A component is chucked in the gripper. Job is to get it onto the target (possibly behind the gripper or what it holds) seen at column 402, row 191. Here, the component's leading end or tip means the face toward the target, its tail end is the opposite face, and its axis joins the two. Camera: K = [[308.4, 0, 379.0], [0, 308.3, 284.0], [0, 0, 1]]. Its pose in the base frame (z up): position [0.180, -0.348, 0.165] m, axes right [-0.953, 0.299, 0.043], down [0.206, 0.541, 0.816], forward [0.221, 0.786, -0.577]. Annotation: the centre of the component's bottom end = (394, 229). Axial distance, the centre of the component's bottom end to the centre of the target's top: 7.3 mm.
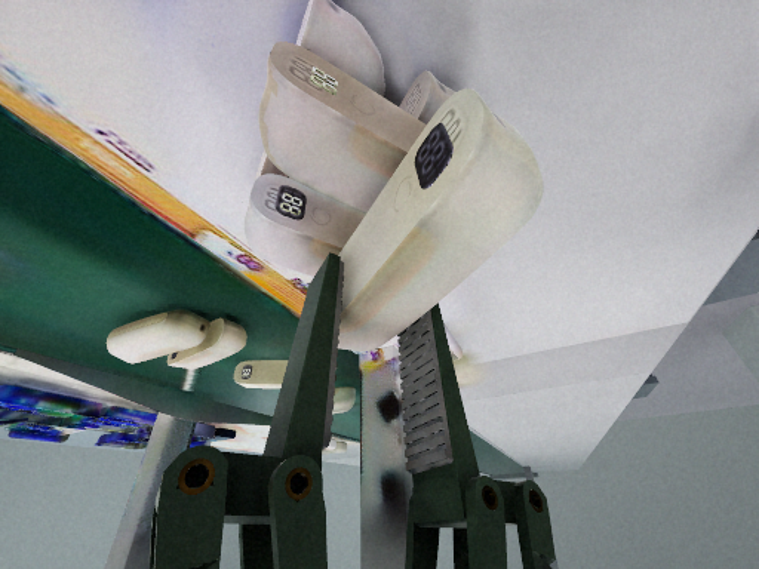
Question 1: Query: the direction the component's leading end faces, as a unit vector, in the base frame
[0.04, 0.04, -1.00]
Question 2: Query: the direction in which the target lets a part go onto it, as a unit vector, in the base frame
[0.00, 0.00, -1.00]
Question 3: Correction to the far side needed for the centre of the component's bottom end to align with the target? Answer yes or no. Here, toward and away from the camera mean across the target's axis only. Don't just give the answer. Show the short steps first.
Leading end at (394, 229), target at (402, 191)
Gap along the axis ≈ 7.3 mm
Pushed straight on, it lands at (393, 217)
Its miss has a component of 23.9 px to the far side
Scale that way ≈ 1.93 px/mm
Offset = 23.9 / 1.93 = 12.4 mm
Answer: No
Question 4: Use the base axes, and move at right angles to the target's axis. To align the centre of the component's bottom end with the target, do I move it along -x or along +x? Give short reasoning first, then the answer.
Move right ≈ 5.1 mm, along [-0.99, 0.16, 0.00]
Move to the far side ≈ -12.4 mm, along [0.16, 0.99, 0.00]
x: 5.1 × -0.99 + -12.4 × 0.16 = -7.0 mm
Answer: -x
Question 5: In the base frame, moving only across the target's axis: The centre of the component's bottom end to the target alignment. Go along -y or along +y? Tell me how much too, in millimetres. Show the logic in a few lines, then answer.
Move right ≈ 5.1 mm, along [-0.99, 0.16, 0.00]
Move to the far side ≈ -12.4 mm, along [0.16, 0.99, 0.00]
y: 5.1 × 0.16 + -12.4 × 0.99 = -11.5 mm
Answer: 11.5 mm -y
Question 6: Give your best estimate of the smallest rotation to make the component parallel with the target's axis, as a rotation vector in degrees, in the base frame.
[-3, 3, 0]
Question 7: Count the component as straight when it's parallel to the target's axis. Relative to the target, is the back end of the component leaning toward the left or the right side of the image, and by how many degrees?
Toward the right side, 2 degrees
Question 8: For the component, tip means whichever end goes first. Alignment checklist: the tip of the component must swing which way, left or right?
right
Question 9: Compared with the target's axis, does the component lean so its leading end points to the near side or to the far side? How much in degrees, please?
3° to the far side
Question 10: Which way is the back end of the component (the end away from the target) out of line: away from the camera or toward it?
Toward it
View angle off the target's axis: 38°
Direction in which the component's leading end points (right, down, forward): [-0.07, -0.78, 0.62]
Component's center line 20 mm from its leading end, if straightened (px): (398, 267)
